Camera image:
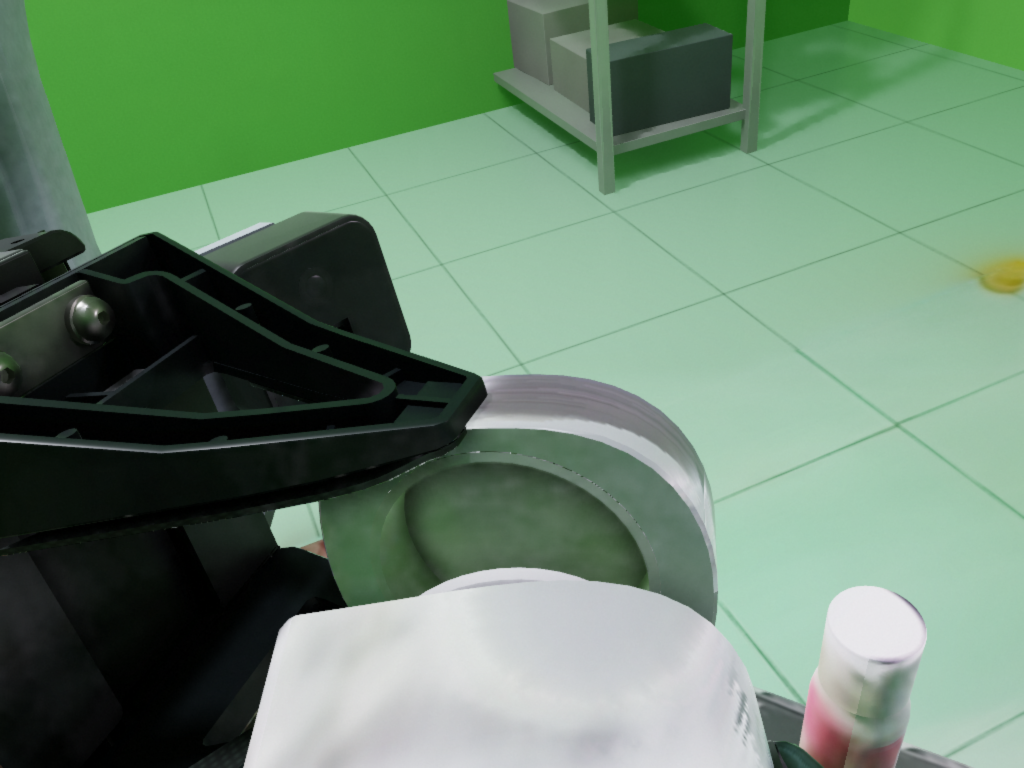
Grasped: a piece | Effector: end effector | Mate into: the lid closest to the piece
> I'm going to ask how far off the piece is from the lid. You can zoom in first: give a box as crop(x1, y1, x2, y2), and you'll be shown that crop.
crop(280, 198, 850, 768)
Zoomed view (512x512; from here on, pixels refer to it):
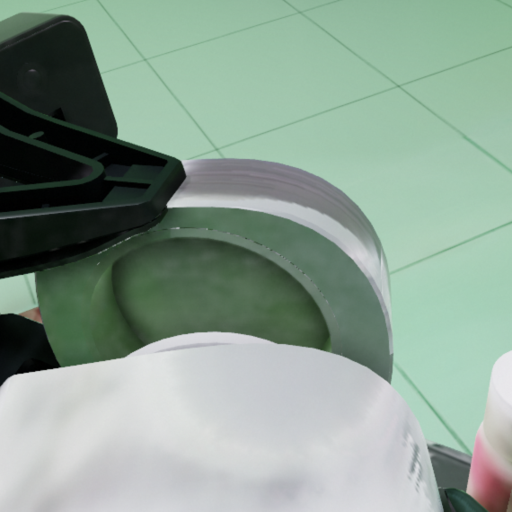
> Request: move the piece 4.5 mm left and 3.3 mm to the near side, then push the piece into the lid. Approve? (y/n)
No. Swing the piece's back end 12 degrees left, pivoting on its leading end. Then make that move, and guide it straight in.
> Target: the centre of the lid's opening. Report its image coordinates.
[206, 340]
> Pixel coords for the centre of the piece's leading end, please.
[213, 426]
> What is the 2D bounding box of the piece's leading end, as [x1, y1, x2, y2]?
[87, 332, 340, 506]
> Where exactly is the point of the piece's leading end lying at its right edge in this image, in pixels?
[334, 444]
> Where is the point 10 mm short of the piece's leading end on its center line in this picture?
[213, 488]
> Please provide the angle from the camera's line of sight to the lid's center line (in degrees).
44 degrees
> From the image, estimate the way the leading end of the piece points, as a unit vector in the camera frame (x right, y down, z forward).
[0.00, -0.50, 0.86]
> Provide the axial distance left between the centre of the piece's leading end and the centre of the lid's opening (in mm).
12.6 mm
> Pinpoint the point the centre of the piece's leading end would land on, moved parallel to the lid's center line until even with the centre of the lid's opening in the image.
[230, 364]
